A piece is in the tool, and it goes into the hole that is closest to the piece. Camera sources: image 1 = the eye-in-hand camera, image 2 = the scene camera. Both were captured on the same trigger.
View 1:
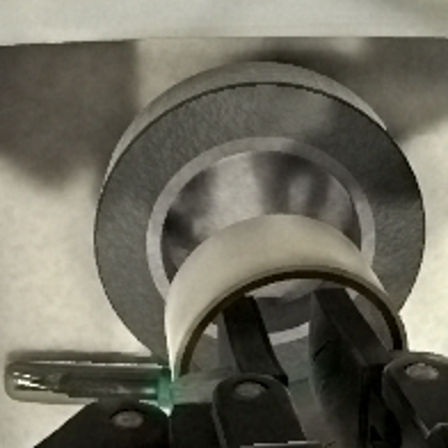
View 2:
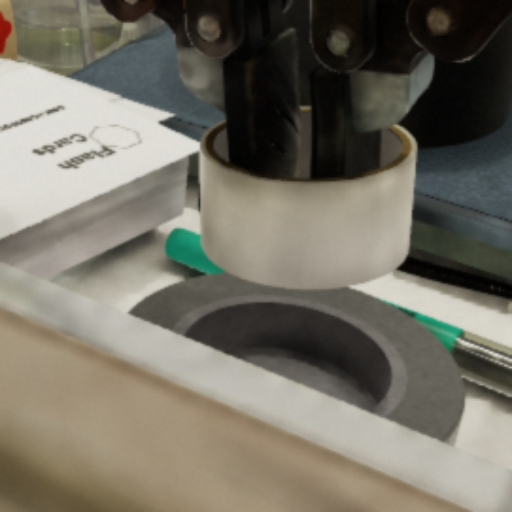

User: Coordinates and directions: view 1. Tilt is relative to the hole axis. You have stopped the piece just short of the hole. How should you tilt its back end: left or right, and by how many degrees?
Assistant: Left, 6°
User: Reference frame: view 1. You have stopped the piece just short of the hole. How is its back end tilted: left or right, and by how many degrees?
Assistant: Right, 6°
